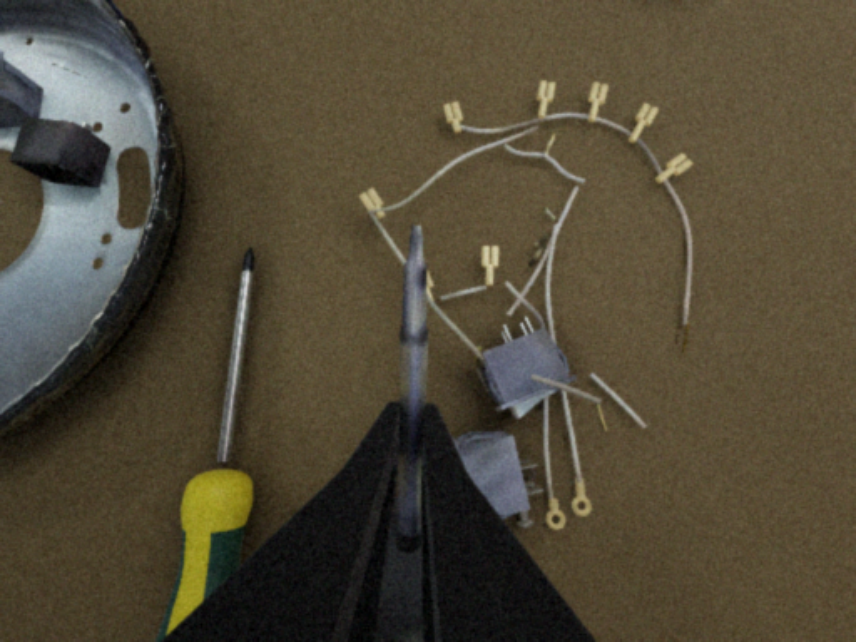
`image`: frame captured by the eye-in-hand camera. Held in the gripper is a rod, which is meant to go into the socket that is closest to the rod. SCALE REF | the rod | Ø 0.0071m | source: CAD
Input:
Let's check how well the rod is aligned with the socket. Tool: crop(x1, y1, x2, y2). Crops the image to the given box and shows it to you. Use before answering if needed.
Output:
crop(310, 410, 480, 580)
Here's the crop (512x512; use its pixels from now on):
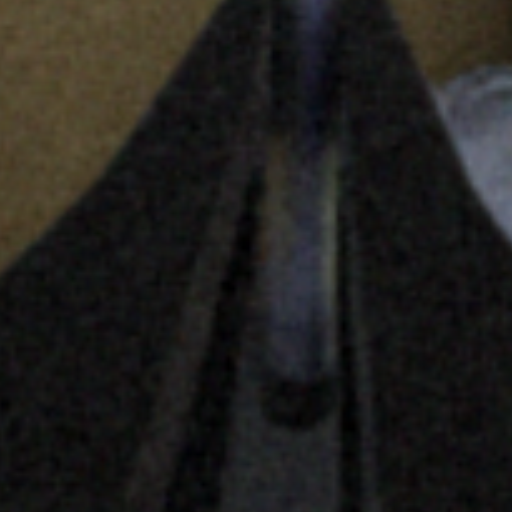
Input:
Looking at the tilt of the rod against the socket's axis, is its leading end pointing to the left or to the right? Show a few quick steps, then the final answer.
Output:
Leading end at [301, 355]
30 mm back along its center line: [306, 133]
If it were straight, that would be at [273, 129]
The difference has a component of 32.1 px to the right
At about 10.68 px/mm, that's 32.1 / 10.68 = 3.0 mm
Its back end leans asin(3.0 / 30) = 6° that way, so its leading end points to the left
Answer: left
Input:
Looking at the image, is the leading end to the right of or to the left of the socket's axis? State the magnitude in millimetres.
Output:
0.8 mm right
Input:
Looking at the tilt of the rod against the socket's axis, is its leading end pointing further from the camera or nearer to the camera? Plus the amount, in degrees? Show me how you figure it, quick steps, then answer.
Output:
If it were straight, the rod would be seen about 40° from end-on
It's seen about 38° from end-on
Its back end leans 40 - 38 = 2° nearer to the camera, so its leading end points further from the camera
Answer: 2° further
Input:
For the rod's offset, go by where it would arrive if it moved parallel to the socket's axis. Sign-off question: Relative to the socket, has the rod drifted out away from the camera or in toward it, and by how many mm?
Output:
Out away from the camera, 2.6 mm
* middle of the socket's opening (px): [298, 393]
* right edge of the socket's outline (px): [338, 385]
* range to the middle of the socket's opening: 14.1 cm
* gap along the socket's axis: 2.0 mm
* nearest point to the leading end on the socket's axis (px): [296, 379]
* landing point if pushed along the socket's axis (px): [302, 369]
